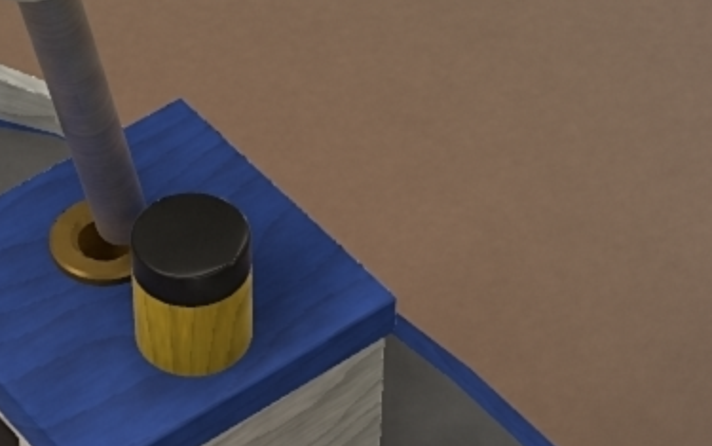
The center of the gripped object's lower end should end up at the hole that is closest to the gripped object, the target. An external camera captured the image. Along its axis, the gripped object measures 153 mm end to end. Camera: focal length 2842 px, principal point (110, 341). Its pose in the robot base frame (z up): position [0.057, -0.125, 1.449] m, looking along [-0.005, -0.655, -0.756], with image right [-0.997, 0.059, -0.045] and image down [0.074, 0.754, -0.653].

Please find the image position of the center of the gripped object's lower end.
(125, 227)

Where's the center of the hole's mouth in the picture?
(105, 235)

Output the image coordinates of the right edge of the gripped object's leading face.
(149, 224)

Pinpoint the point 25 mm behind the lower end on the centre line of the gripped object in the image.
(96, 142)

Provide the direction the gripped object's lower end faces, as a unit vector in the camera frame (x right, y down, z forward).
[0.16, 0.44, 0.88]

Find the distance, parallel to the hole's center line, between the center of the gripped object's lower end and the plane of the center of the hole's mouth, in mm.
3.4 mm

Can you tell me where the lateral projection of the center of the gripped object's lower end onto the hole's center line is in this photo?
(104, 219)

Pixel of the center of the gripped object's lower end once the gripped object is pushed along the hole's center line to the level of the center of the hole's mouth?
(126, 243)

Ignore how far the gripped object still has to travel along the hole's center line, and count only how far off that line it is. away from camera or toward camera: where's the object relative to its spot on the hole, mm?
toward camera, 1.9 mm

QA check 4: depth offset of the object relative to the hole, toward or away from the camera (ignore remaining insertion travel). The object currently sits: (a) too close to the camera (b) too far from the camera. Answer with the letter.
a

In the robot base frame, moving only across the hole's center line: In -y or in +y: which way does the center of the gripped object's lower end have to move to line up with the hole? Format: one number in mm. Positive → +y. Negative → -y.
-1.9

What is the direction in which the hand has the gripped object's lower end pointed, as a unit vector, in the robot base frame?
[-0.13, -0.24, -0.96]

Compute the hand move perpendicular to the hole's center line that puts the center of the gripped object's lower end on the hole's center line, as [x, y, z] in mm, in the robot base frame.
[3.0, -1.9, 0.0]

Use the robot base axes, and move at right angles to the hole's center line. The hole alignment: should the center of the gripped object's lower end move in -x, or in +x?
+x

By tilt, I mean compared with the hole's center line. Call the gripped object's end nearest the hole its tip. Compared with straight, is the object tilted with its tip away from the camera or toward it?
It's tilted with its tip away from the camera.

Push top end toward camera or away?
away

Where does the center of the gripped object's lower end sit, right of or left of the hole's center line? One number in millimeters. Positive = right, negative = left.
3.0

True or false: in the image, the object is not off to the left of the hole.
True

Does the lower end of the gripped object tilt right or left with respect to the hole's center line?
Right

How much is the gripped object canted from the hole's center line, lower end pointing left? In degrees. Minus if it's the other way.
-8
